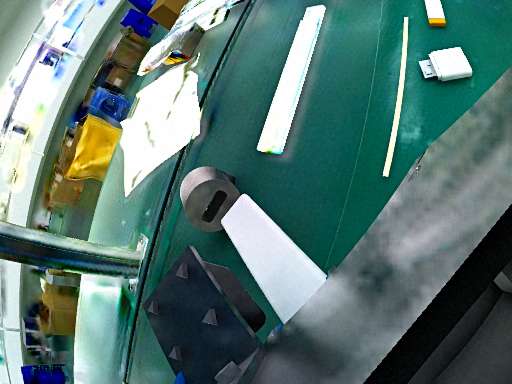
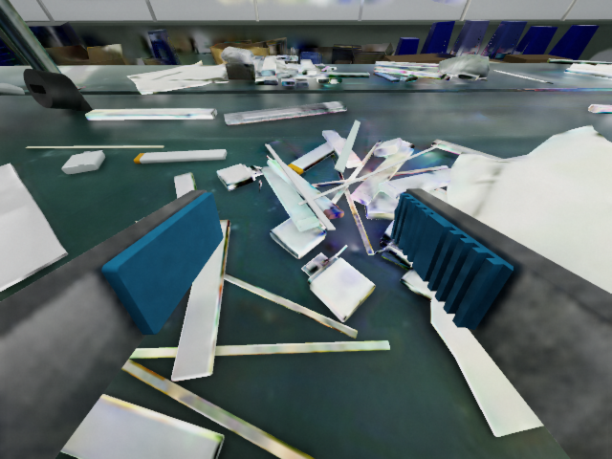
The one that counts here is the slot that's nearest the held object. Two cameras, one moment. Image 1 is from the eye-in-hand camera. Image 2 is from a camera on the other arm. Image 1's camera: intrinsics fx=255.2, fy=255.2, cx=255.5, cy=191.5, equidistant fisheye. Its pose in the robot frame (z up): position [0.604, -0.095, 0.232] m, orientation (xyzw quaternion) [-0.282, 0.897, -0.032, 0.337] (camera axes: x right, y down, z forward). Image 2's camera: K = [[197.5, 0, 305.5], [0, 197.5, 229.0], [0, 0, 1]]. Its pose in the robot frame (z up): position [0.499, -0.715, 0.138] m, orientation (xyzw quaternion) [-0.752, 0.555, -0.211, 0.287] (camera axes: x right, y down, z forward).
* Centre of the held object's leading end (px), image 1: (235, 210)
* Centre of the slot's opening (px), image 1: (214, 206)
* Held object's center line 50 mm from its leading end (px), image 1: (252, 233)
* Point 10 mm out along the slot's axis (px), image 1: (216, 210)
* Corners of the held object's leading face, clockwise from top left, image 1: (243, 192), (251, 198), (227, 227), (219, 222)
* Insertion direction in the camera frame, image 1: [-0.39, -0.38, 0.84]
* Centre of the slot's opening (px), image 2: (37, 89)
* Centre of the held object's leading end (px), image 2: (16, 89)
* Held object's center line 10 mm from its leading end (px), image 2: (8, 88)
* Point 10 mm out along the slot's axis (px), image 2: (31, 88)
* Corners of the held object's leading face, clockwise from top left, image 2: (6, 83), (22, 88), (25, 95), (9, 90)
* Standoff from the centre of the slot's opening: 40.5 mm
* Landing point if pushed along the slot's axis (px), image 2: (44, 92)
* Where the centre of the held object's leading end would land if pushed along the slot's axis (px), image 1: (224, 195)

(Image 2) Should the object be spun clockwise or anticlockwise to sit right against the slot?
anticlockwise

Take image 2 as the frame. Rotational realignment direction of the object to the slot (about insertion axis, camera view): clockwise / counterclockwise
counterclockwise

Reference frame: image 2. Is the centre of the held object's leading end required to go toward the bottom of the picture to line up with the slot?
No

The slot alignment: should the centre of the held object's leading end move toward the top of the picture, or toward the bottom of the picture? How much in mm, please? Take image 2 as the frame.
Up, 4.5 mm

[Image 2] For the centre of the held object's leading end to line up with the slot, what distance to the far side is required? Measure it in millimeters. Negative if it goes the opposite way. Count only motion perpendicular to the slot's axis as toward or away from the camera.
18.2
